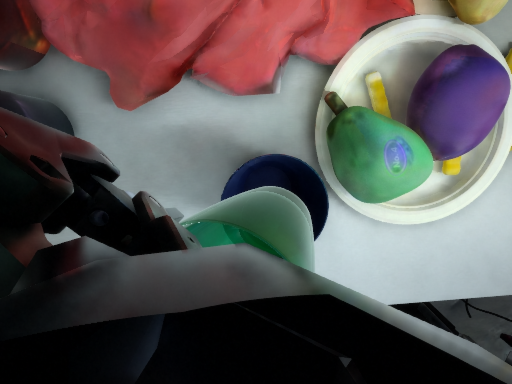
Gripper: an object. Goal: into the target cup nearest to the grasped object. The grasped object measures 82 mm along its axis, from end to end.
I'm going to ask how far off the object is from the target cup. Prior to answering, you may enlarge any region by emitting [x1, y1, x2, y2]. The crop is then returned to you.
[170, 120, 360, 310]
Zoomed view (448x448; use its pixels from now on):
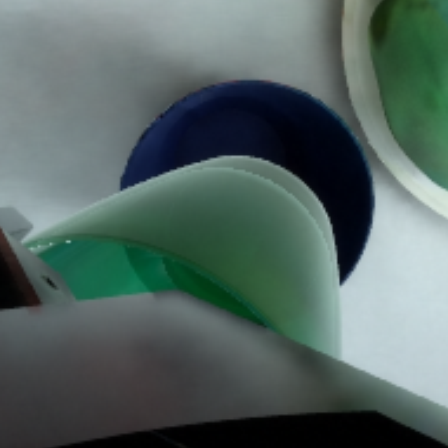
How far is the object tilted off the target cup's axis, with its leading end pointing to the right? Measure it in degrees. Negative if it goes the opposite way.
22
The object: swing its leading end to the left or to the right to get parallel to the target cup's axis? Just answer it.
Left
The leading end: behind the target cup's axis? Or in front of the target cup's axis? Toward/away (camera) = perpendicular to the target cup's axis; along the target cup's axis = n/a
Behind
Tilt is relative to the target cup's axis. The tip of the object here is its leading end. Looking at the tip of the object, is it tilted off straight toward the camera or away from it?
Toward
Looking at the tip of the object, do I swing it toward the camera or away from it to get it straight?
Away
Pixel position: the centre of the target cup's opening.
(247, 209)
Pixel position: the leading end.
(244, 238)
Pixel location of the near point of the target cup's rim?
(207, 90)
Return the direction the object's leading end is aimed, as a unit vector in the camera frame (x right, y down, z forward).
[0.31, -0.36, 0.88]
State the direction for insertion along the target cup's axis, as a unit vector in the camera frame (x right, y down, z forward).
[-0.03, -0.20, 0.98]
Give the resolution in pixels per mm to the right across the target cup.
3.3
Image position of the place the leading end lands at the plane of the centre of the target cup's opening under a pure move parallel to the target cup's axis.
(239, 223)
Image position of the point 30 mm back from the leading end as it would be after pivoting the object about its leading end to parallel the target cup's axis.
(255, 274)
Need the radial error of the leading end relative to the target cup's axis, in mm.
4.8 mm
